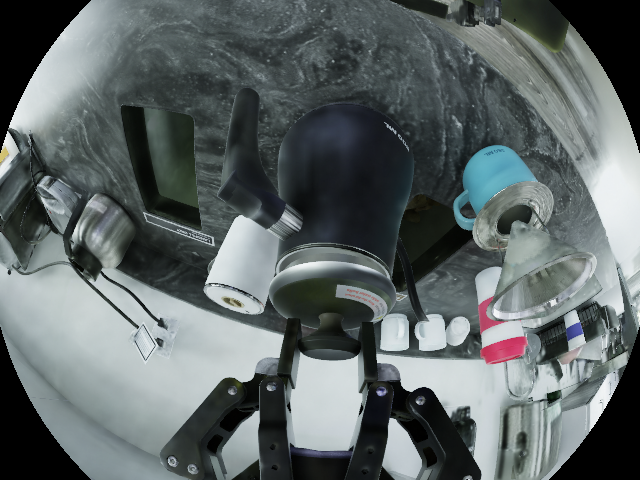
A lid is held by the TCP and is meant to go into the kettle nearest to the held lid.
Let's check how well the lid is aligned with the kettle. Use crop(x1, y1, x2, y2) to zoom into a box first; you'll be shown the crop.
crop(260, 230, 490, 460)
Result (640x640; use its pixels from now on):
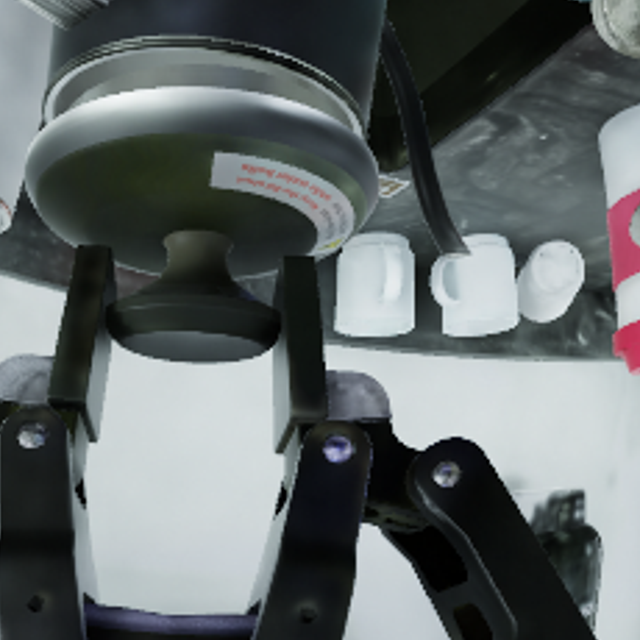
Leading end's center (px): (203, 153)
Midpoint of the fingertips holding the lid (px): (197, 273)
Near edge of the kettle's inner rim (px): (213, 53)
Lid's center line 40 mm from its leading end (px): (194, 314)
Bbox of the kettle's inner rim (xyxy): [53, 52, 356, 207]
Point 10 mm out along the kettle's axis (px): (197, 181)
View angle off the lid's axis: 59 degrees
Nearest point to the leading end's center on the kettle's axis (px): (200, 159)
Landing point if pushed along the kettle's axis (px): (205, 138)

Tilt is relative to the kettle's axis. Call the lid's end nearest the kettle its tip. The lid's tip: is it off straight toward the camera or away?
Away, by 3°.

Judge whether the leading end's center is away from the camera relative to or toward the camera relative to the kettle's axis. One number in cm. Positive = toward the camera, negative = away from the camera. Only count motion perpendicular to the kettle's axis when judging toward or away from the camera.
0.4

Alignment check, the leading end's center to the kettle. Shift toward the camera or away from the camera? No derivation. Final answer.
Away

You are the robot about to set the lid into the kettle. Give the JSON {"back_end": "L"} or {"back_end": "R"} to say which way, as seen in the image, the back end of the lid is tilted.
{"back_end": "R"}
